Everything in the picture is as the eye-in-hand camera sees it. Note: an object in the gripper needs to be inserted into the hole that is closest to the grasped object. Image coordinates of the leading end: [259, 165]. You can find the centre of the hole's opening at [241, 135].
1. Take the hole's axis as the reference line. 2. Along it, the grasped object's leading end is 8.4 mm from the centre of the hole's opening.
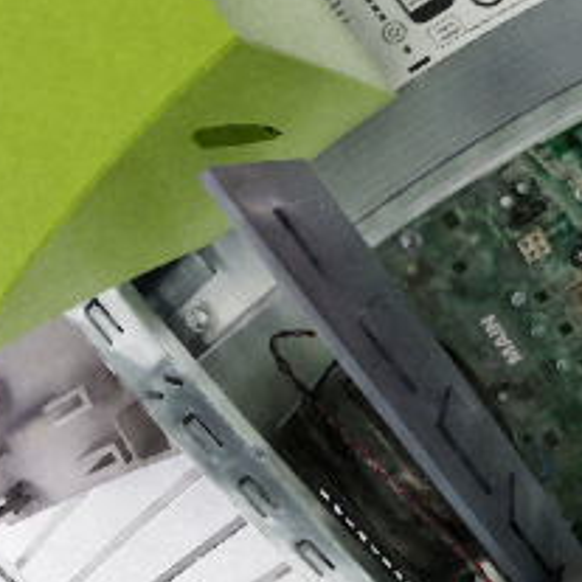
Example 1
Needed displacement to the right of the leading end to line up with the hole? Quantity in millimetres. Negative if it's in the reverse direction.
+0.4
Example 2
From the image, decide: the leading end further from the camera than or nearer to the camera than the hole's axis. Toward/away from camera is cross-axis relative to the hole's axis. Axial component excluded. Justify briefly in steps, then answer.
Leading end at [259, 165], hole at [241, 135]
Gap along the axis ≈ 8.4 mm
Pushed straight in, it lands at [215, 107]
Its miss has a component of 37.3 px nearer to the camera
Scale that way ≈ 2.16 px/mm
Offset = 37.3 / 2.16 = 17.3 mm
Final answer: Nearer
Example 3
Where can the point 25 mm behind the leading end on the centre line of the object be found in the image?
[395, 346]
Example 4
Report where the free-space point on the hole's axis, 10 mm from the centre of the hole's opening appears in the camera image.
[284, 191]
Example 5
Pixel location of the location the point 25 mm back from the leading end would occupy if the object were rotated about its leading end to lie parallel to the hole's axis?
[397, 344]
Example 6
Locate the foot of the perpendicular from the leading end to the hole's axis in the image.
[277, 182]
